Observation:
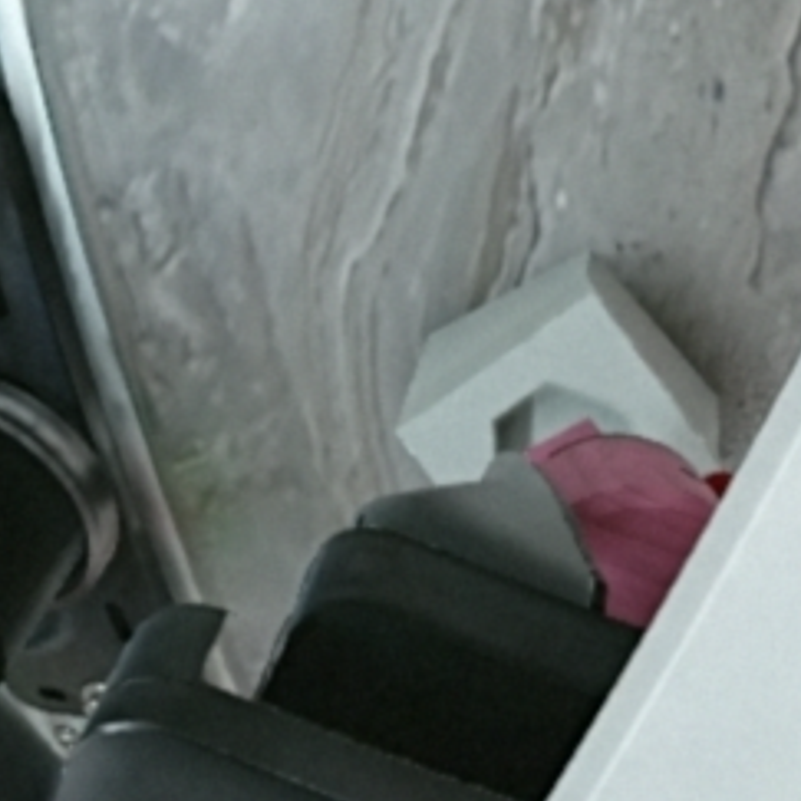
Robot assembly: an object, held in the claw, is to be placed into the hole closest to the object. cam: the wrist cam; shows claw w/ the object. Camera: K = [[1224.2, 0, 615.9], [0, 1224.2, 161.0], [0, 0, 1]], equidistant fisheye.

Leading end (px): [599, 506]
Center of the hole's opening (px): [569, 466]
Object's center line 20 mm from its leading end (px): [614, 545]
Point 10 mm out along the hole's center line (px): [572, 481]
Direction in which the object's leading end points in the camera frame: [-0.13, -0.02, 0.99]
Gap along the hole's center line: 35.5 mm
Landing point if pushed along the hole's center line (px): [583, 449]
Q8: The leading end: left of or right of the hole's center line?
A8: Right
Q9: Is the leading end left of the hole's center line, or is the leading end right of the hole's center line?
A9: Right
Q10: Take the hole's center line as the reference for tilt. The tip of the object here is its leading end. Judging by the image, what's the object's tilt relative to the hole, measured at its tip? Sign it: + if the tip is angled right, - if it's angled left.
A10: -1.7°
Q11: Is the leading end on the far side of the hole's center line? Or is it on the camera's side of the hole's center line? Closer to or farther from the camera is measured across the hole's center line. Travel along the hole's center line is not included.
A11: Camera's side
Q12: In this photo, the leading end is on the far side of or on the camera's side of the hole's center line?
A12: Camera's side
